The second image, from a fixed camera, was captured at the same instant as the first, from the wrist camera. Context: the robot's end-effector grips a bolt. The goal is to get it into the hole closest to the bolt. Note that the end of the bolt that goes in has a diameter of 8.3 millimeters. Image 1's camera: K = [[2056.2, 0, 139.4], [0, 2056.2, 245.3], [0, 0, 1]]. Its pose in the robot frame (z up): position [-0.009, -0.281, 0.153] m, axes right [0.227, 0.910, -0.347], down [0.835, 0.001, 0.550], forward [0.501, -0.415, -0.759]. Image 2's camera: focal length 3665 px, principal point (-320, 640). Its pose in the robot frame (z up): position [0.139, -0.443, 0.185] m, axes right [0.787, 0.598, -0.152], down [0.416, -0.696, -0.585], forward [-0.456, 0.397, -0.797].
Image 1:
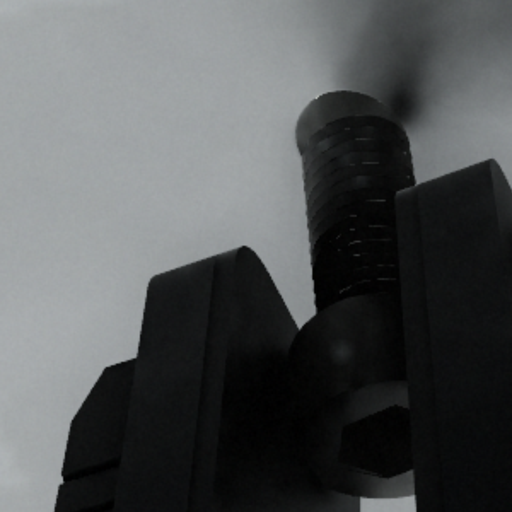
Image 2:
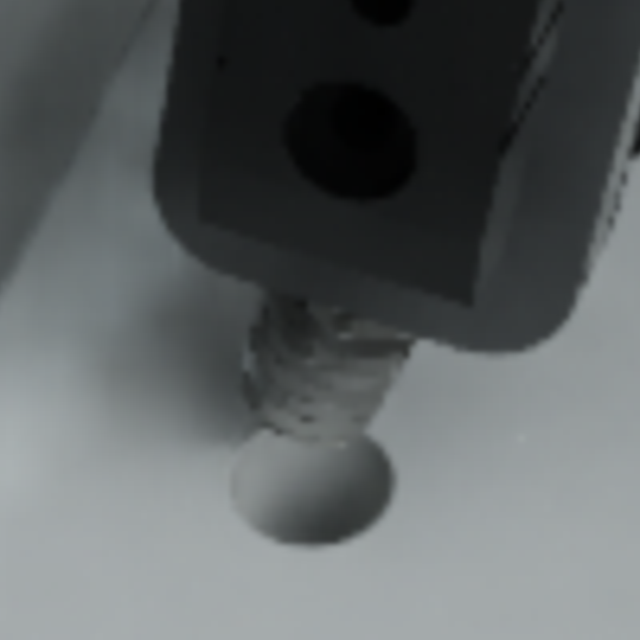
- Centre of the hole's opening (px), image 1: (351, 142)
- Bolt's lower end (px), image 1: (355, 151)
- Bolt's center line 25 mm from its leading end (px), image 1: (386, 405)
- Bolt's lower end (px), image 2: (300, 397)
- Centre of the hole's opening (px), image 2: (311, 480)
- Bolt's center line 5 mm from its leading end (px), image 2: (333, 334)
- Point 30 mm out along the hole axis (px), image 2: (302, 108)
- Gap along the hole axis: 4.4 mm
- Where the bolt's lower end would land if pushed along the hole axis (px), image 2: (302, 445)
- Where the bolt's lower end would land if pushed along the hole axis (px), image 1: (370, 122)
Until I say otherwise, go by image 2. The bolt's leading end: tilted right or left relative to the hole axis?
Left
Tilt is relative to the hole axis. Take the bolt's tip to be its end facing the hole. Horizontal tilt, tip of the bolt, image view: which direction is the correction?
Right
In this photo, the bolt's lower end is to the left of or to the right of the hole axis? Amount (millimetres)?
Left, 0.5 mm
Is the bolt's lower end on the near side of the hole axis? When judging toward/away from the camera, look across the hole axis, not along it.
No
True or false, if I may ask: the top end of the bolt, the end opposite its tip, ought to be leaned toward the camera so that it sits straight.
True
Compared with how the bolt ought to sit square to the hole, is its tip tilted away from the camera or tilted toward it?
Toward it
